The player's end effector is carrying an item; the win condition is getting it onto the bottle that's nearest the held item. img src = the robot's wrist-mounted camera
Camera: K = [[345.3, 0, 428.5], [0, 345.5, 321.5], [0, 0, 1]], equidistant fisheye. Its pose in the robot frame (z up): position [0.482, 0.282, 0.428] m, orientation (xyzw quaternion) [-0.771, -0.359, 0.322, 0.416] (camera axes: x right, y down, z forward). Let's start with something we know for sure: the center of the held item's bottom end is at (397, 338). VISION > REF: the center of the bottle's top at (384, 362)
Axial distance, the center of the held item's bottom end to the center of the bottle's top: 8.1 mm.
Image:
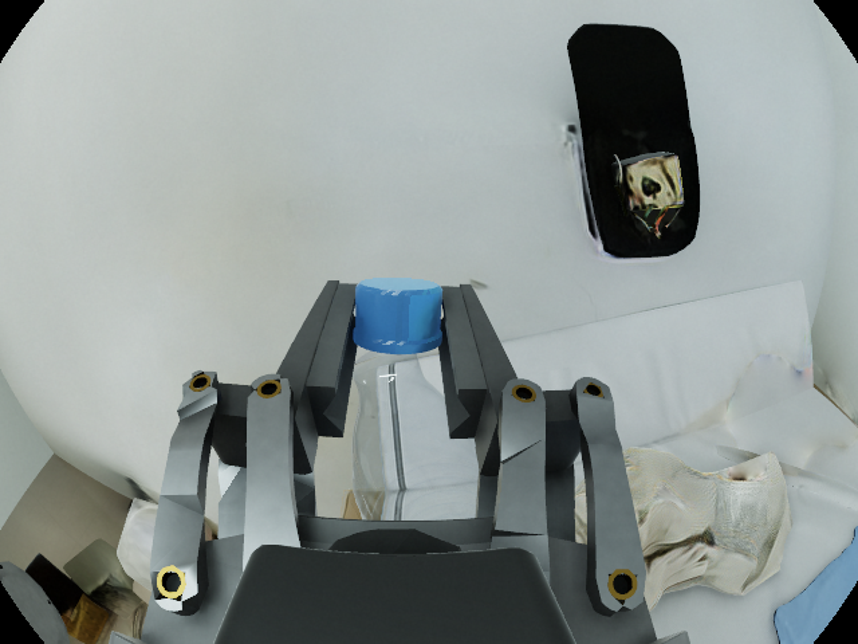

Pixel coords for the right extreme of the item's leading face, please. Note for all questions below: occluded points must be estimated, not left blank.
(440, 338)

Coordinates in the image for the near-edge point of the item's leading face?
(405, 354)

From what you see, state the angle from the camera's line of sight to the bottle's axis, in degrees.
59

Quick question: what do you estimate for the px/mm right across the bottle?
2.6

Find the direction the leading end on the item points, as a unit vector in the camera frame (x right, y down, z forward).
[-0.05, 0.96, 0.26]

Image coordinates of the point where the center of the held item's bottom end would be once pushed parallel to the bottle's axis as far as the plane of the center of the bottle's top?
(402, 357)

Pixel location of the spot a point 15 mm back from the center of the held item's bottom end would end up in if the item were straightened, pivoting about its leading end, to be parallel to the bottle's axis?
(387, 302)

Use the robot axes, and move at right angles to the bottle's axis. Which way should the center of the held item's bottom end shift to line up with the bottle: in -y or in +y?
-y

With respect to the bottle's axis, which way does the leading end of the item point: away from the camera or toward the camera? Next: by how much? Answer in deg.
8° toward

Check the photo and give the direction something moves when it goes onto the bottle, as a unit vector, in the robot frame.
[0.00, 0.00, -1.00]

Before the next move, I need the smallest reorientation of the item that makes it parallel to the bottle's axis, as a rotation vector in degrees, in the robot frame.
[18, 2, 0]

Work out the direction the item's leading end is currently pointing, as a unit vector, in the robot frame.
[0.04, -0.32, -0.95]

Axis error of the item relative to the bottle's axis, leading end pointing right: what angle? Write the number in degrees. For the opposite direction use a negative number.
-17

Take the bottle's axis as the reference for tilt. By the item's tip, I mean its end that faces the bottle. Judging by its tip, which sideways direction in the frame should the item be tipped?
Right

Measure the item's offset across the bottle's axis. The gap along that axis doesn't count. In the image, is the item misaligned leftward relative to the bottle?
No

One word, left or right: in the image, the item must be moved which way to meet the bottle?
left

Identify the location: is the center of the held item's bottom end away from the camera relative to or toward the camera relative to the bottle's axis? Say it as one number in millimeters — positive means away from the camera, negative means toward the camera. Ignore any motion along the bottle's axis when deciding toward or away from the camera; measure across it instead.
0.2
